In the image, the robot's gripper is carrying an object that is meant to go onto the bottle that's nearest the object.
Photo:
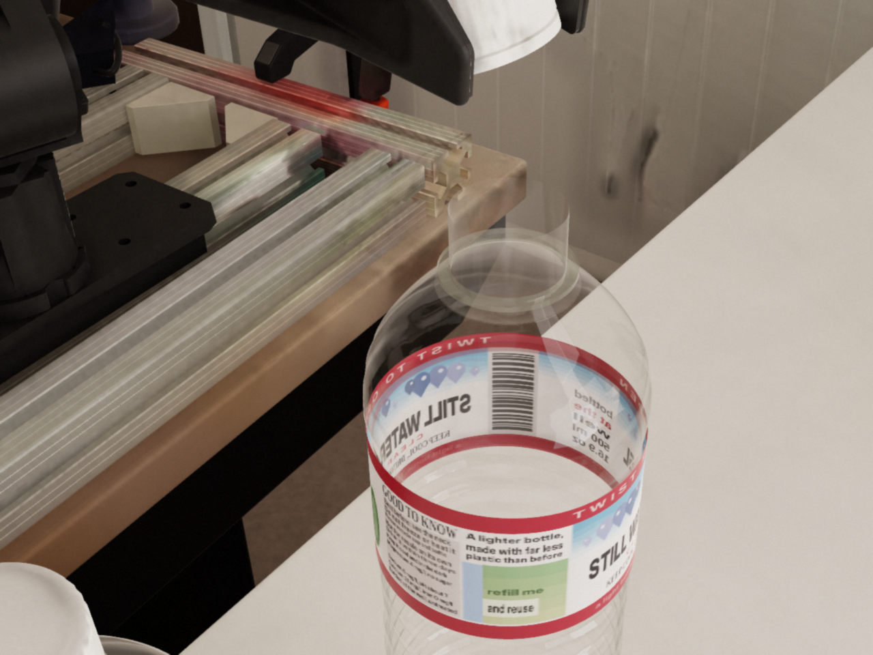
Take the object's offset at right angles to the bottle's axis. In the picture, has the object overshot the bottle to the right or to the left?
It has overshot to the left.
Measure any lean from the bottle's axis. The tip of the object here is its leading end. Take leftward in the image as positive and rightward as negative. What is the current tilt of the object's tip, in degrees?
-17°
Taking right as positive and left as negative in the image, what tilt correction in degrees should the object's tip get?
-17°
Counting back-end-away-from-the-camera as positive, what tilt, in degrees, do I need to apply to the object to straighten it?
-6 degrees
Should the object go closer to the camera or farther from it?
Closer
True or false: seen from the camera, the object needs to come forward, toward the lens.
True
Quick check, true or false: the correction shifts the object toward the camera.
True
